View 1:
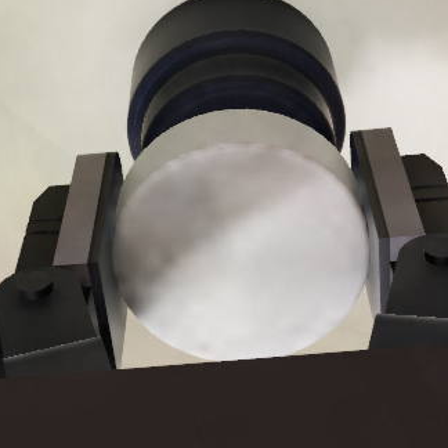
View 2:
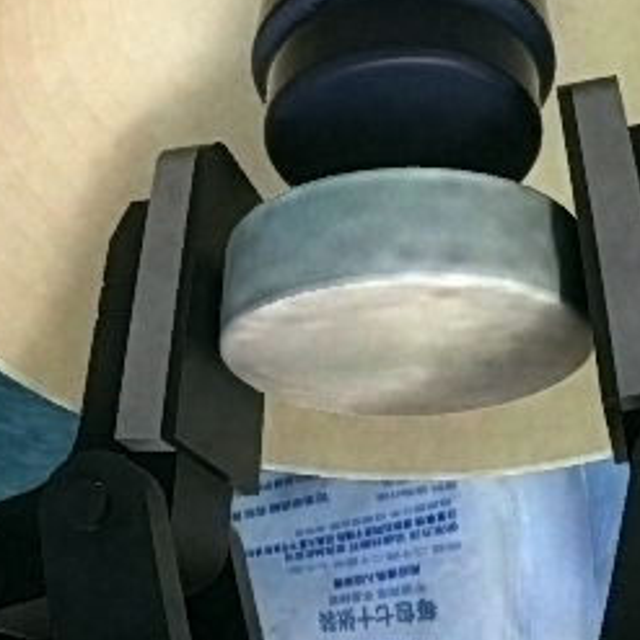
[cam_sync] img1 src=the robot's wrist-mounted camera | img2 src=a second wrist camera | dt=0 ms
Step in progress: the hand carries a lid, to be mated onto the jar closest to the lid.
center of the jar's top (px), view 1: [239, 168]
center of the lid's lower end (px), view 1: [239, 219]
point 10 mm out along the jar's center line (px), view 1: [241, 200]
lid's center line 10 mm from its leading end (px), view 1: [241, 251]
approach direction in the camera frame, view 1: [-0.02, -0.56, 0.83]
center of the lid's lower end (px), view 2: [406, 259]
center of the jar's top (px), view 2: [402, 153]
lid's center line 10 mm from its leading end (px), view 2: [408, 341]
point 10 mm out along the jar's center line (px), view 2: [401, 222]
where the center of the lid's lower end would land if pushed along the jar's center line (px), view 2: [407, 152]
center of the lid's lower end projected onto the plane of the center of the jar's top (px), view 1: [236, 170]
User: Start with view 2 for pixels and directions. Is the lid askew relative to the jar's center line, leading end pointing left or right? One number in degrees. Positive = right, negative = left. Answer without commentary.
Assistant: -2
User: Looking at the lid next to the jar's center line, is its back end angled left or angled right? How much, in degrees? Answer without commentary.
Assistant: right, 2 deg
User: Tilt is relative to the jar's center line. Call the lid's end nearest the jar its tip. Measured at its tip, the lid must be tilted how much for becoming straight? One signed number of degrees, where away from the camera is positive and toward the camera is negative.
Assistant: +4°
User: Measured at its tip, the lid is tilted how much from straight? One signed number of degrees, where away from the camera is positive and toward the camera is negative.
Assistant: -4°
